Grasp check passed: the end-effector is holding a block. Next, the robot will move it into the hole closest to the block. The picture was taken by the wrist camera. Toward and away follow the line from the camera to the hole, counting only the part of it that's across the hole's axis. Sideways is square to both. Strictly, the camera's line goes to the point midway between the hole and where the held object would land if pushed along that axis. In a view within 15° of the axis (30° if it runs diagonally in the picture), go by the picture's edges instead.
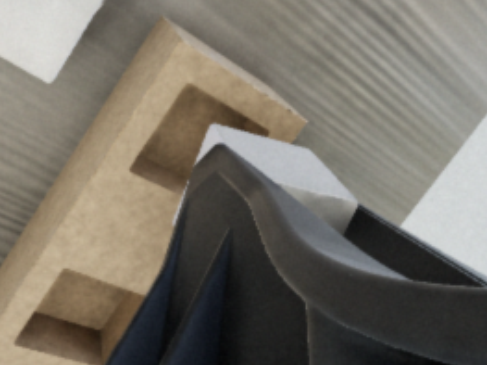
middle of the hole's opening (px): (201, 150)
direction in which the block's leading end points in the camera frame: [-0.28, -0.39, 0.87]
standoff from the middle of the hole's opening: 17.9 mm
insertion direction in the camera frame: [-0.30, -0.39, 0.87]

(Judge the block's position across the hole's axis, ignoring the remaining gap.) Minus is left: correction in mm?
-4.7 mm

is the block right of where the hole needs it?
yes
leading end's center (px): (242, 186)

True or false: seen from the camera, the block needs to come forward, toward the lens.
True

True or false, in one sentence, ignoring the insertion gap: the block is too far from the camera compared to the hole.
True, it is too far from the camera.
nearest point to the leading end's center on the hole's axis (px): (216, 178)
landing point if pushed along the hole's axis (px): (224, 158)

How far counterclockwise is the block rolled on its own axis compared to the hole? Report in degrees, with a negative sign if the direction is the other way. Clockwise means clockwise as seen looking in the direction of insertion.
14

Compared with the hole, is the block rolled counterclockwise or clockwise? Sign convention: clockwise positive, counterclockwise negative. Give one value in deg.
-14
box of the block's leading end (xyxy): [171, 120, 311, 242]
